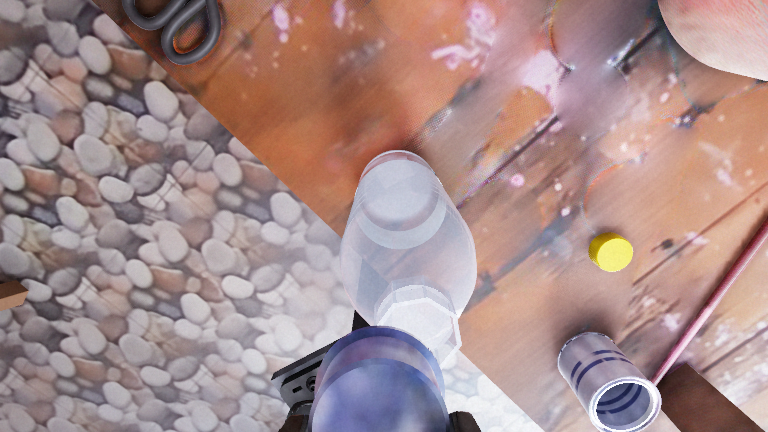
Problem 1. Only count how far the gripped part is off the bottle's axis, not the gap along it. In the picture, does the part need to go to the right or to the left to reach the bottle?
It needs to go to the right.
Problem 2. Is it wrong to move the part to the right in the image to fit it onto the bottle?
No
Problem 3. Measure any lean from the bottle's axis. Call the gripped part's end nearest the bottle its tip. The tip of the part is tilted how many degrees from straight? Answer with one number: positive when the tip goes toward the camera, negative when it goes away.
-14.9°
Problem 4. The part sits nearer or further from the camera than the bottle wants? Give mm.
Further, 0.7 mm.
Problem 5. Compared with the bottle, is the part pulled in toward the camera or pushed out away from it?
Pushed out
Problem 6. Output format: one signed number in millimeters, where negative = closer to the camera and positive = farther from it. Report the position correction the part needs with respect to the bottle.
-0.7
